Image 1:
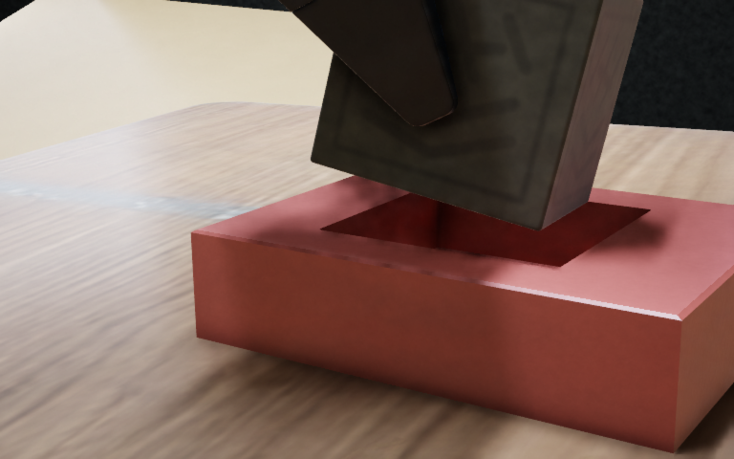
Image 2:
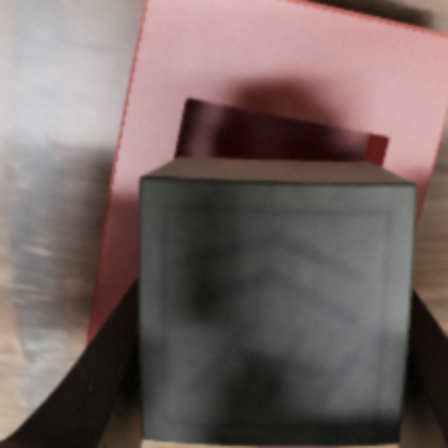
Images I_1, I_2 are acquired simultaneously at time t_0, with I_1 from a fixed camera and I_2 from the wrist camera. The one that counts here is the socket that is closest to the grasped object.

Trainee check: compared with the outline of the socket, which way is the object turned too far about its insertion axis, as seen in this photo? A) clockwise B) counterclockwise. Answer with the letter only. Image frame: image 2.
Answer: B

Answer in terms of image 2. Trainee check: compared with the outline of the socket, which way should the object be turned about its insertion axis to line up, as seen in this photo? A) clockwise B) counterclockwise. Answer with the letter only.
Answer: A

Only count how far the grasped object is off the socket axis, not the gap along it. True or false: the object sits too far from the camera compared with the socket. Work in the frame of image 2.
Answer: True

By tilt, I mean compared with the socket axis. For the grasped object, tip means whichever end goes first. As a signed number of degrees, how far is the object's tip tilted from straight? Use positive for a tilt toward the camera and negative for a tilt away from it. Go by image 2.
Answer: -13°

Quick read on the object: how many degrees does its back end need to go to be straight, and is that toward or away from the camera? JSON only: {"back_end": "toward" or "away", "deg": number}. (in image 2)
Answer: {"back_end": "away", "deg": 13}

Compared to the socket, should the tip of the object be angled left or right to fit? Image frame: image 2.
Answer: Left.

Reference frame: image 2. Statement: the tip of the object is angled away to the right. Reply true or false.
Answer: true

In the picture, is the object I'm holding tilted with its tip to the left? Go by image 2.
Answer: No
